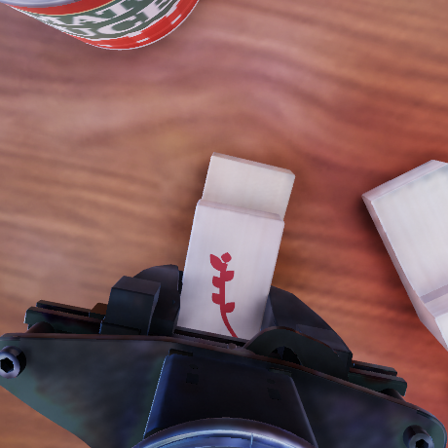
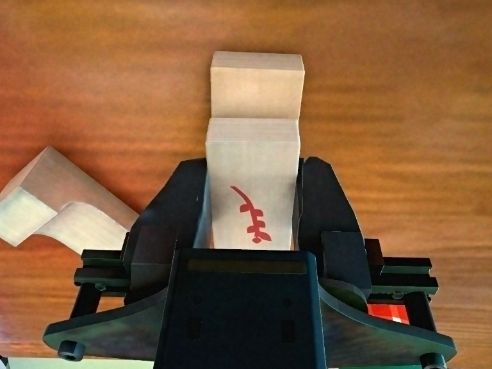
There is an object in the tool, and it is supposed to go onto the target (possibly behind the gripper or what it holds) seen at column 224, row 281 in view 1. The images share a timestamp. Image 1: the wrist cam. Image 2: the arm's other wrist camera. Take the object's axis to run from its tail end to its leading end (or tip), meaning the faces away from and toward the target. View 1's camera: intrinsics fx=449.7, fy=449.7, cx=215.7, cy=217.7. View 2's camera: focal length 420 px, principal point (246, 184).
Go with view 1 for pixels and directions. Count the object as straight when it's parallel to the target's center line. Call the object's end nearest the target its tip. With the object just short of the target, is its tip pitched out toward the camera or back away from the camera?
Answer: Back away from the camera
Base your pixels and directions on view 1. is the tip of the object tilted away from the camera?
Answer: yes
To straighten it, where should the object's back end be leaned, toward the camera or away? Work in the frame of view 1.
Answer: It should be leaned away from the camera.
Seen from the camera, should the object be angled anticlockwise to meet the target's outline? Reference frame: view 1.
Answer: No
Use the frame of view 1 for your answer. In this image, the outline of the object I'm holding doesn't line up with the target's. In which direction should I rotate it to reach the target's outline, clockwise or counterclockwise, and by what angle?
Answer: Clockwise, 2°.
